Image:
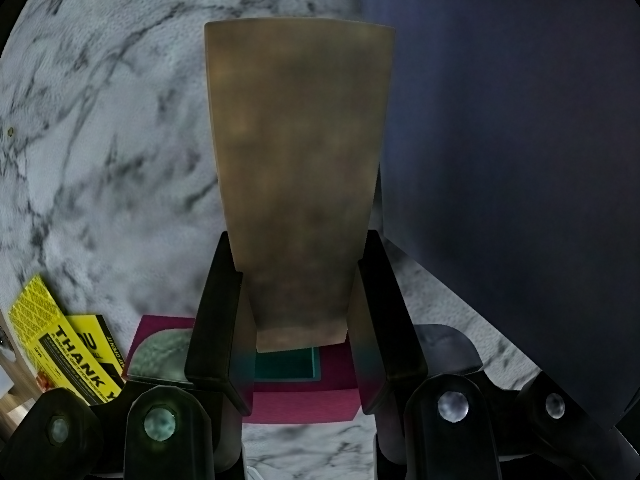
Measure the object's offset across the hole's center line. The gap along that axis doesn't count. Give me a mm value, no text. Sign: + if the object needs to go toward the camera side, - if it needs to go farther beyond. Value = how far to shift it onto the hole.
2
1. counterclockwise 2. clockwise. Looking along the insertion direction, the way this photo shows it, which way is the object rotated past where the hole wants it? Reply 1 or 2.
1
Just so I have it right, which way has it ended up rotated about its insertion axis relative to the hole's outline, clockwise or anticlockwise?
Anticlockwise
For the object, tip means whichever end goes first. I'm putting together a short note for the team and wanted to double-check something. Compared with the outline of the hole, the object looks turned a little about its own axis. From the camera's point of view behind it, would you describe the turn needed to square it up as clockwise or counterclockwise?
Clockwise
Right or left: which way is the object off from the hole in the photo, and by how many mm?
Right, 10 mm
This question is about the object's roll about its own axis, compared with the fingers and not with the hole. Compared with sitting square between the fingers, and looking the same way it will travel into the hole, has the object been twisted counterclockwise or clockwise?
counterclockwise
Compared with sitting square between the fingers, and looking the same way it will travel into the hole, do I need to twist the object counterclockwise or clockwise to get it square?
clockwise
